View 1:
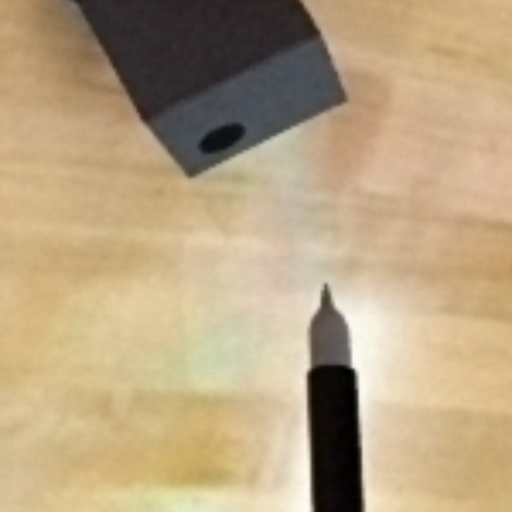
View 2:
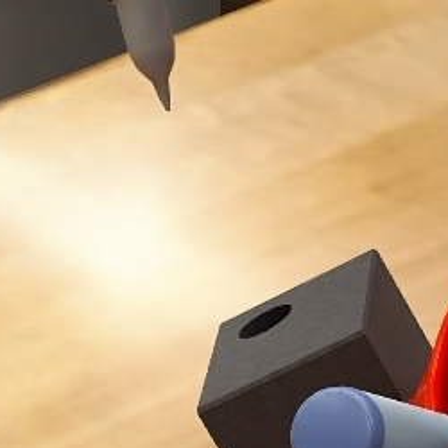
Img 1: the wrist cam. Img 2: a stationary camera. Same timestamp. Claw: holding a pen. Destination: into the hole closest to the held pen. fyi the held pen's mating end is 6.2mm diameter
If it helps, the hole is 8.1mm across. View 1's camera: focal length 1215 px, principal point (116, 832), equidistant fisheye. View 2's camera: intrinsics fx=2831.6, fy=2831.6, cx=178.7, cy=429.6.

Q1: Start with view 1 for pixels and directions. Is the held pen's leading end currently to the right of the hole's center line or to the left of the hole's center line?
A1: Right
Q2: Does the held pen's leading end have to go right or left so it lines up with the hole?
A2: Left
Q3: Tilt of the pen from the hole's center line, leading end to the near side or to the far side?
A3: Far side
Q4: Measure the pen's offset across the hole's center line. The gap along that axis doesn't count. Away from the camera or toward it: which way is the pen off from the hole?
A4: toward
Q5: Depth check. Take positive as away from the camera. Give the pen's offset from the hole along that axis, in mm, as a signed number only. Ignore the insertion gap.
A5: -4
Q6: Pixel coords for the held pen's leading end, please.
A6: (325, 284)
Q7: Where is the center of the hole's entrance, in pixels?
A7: (222, 138)
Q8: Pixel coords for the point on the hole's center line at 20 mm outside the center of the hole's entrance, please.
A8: (276, 239)
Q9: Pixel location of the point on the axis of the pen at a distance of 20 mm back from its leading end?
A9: (333, 406)
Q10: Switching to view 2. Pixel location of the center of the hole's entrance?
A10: (265, 321)
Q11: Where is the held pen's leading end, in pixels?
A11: (168, 111)
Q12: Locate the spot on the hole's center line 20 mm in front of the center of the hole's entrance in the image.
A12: (189, 193)
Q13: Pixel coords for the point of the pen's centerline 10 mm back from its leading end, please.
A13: (148, 34)
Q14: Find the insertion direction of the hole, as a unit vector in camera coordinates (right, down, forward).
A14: [0.49, 0.82, 0.30]
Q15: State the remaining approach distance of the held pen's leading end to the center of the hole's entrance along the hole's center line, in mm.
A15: 32 mm
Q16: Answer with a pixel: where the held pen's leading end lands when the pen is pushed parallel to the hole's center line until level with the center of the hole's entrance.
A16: (289, 319)
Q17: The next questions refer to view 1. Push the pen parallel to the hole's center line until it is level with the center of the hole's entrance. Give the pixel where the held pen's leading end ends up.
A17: (236, 118)
